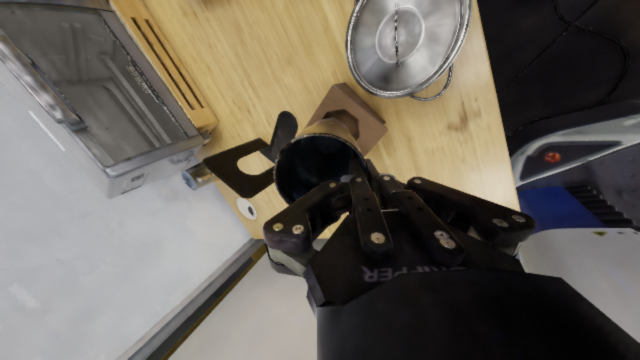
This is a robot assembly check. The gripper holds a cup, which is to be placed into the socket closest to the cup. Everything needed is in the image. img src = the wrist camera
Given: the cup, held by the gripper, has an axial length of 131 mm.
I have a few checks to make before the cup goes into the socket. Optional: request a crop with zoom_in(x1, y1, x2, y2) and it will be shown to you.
zoom_in(270, 80, 390, 200)
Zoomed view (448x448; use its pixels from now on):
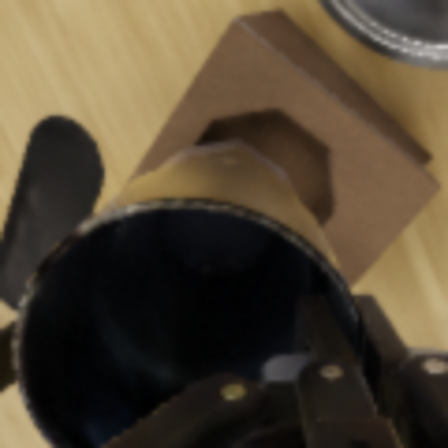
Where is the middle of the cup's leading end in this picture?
x=222, y=211
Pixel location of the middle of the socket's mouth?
x=255, y=193
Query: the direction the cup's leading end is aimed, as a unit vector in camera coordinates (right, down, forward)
[0.10, -0.48, 0.87]
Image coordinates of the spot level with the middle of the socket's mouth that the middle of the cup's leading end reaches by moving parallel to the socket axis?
x=222, y=208
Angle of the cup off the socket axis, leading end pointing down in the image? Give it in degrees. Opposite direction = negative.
0
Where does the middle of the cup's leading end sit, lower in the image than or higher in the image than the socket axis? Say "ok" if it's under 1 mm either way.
Lower
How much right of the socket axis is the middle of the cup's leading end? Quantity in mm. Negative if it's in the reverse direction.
-12.2
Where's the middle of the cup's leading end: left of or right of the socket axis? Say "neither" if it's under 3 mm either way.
Left
